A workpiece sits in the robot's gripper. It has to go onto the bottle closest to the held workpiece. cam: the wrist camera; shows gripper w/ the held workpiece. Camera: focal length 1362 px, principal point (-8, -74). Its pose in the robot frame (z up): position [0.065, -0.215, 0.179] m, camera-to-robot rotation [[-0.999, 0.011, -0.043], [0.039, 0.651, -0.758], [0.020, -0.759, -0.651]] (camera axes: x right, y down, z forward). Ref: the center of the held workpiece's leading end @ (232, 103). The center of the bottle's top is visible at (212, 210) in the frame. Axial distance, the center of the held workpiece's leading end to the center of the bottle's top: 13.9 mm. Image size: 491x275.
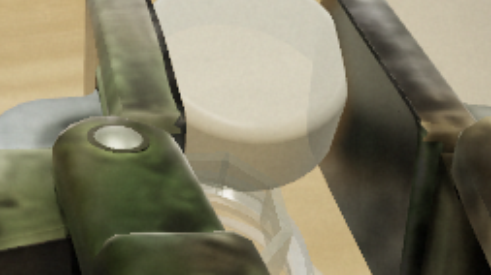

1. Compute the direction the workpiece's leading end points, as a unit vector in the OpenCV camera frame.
[-0.02, 0.70, 0.72]
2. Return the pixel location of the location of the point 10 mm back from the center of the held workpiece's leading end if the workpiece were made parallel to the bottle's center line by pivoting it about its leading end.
(243, 46)
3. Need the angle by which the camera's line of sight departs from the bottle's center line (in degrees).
38.8 deg
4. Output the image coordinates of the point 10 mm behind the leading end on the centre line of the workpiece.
(244, 52)
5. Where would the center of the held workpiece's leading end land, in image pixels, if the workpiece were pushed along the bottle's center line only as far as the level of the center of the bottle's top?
(217, 175)
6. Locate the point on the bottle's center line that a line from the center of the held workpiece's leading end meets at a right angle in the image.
(227, 138)
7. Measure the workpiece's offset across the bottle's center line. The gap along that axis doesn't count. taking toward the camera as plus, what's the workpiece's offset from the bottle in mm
-5.7 mm
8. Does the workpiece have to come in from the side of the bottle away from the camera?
Yes
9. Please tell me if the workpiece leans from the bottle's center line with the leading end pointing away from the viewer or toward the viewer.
Away
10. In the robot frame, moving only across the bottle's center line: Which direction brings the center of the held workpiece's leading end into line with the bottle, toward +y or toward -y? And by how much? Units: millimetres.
+y, 5.5 mm
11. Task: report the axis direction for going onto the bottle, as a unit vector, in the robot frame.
[0.00, 0.00, -1.00]
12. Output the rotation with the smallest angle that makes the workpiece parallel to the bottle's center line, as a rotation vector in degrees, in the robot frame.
[5, 0, 0]
